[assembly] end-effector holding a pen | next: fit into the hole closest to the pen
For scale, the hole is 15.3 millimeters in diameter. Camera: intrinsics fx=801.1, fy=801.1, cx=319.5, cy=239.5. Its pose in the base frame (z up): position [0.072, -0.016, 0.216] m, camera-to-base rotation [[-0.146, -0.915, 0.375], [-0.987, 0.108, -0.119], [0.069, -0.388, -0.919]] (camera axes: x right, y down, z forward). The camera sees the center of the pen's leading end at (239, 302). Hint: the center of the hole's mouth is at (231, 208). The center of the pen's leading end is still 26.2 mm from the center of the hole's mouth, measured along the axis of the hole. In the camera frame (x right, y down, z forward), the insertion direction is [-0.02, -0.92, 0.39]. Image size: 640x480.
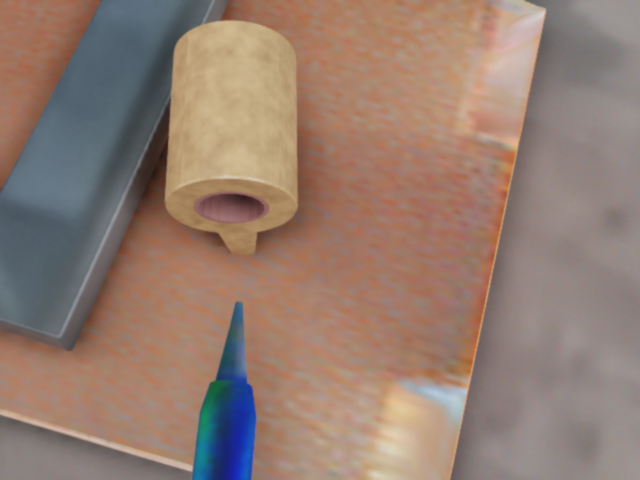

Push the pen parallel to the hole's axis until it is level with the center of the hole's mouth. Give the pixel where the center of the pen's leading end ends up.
(241, 192)
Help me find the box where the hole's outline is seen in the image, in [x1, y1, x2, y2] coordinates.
[198, 193, 264, 221]
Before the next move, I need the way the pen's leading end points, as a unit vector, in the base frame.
[0.98, -0.19, -0.09]
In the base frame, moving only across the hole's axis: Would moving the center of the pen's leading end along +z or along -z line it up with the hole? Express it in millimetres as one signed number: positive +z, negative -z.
-8.3
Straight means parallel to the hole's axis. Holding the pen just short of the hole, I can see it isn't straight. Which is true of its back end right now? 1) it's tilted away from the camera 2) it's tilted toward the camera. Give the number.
2
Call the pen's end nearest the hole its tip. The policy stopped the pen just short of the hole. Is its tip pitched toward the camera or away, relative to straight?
Its tip is pitched away from the camera.
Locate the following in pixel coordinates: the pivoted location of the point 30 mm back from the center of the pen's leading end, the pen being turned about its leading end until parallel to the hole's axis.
(236, 446)
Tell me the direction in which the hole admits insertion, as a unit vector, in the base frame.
[0.99, -0.13, 0.00]
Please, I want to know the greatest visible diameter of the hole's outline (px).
66 px
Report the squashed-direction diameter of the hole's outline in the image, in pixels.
28 px
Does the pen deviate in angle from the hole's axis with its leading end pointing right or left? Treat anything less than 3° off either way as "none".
Right
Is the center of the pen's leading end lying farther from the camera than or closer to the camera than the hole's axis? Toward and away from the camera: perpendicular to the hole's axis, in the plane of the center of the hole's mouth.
Closer
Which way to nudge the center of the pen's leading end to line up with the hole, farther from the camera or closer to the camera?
Farther
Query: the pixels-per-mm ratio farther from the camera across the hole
1.8
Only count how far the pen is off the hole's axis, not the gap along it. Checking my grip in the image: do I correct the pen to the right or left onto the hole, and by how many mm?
Left, 2.1 mm
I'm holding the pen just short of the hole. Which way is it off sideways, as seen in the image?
Right.
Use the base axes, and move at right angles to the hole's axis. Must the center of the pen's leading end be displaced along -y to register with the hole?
No
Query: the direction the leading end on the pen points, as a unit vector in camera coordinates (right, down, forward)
[0.04, -0.88, 0.47]
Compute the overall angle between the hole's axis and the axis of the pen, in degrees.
7°
